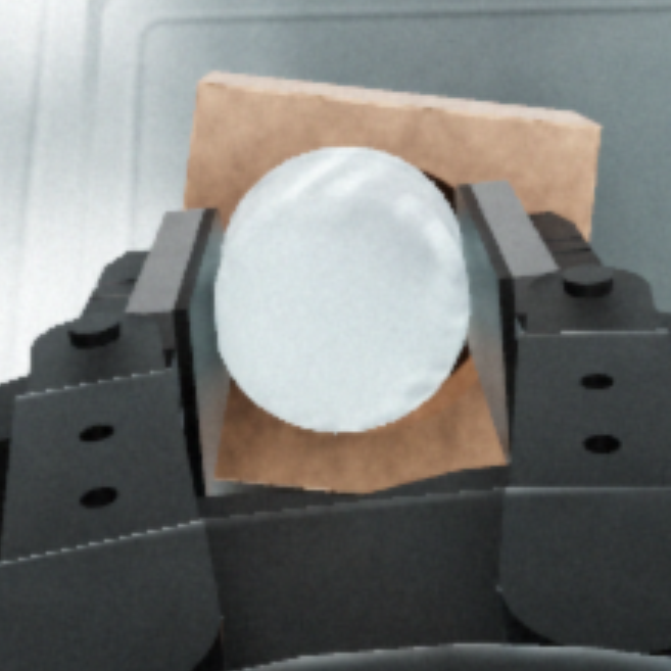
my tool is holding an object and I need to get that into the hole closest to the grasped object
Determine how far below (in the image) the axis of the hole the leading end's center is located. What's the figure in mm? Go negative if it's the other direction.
-5.7

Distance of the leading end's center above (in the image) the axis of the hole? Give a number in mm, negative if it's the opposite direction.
5.7

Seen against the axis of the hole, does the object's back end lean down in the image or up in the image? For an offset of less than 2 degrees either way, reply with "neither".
Down

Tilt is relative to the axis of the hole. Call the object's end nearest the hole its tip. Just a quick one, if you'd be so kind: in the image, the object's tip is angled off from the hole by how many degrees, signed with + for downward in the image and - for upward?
-8°

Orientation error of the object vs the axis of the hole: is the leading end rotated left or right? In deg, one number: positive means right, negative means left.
-2

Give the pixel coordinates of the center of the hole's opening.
(373, 295)

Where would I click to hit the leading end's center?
(342, 262)

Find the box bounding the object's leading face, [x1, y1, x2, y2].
[220, 145, 462, 377]

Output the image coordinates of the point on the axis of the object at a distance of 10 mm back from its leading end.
(345, 291)

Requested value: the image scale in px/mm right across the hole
7.3

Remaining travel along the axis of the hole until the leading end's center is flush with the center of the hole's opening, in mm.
Can't tell exactly from nearly end-on: about 0 to 12 mm. A look from the side would settle it.

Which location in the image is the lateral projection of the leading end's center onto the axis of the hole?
(373, 305)
